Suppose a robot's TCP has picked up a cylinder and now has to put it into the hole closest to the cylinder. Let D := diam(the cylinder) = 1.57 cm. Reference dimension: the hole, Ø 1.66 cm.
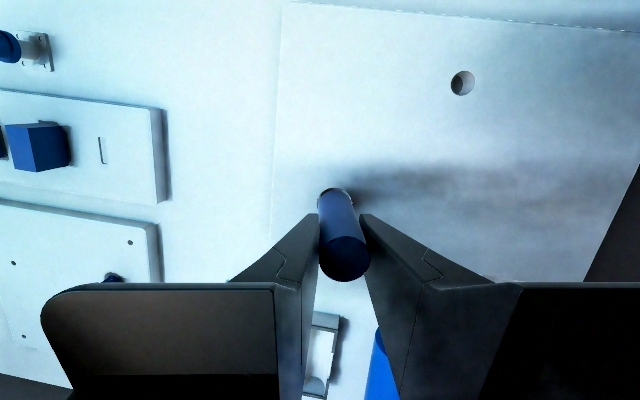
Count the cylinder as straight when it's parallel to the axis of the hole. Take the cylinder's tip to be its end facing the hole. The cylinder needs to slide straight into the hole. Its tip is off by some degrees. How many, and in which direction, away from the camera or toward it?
2 degrees, away from the camera.
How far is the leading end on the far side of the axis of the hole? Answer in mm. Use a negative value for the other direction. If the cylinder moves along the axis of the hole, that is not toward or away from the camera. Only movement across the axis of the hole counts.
-0.5
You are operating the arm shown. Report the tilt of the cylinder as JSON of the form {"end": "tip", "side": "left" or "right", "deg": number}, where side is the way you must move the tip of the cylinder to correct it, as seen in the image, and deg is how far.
{"end": "tip", "side": "right", "deg": 8}
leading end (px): [334, 206]
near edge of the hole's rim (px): [338, 188]
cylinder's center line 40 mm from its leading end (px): [342, 246]
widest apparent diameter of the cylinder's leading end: 34 px
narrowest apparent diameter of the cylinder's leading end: 32 px
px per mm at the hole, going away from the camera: 2.0
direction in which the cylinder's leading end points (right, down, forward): [-0.02, -0.31, 0.95]
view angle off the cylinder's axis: 20 deg
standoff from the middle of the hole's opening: 3.1 mm
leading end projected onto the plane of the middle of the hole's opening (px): [335, 204]
